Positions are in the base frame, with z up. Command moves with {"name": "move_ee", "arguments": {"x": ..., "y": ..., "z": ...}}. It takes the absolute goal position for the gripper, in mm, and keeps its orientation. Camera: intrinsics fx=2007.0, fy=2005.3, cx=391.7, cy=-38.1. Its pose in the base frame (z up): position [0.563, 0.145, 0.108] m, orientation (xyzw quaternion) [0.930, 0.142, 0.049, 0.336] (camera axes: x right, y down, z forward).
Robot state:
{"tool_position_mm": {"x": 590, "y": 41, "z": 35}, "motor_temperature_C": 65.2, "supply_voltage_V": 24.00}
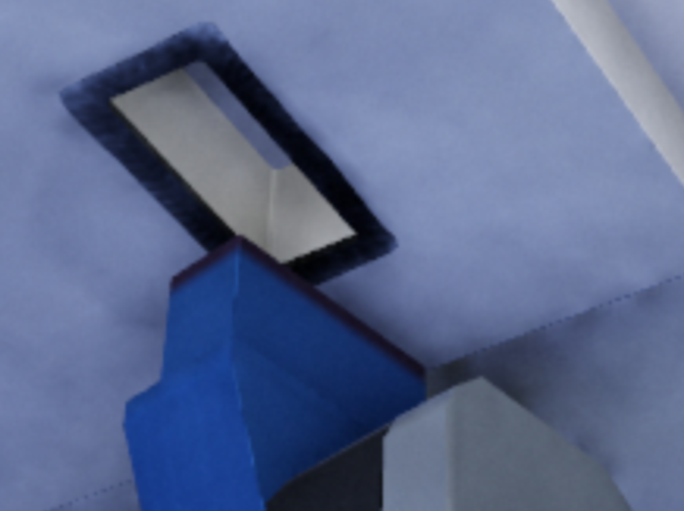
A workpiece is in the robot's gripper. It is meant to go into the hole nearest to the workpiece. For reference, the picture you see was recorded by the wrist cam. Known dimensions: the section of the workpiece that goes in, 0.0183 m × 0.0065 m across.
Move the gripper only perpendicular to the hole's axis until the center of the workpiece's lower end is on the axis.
{"name": "move_ee", "arguments": {"x": 583, "y": 50, "z": 35}}
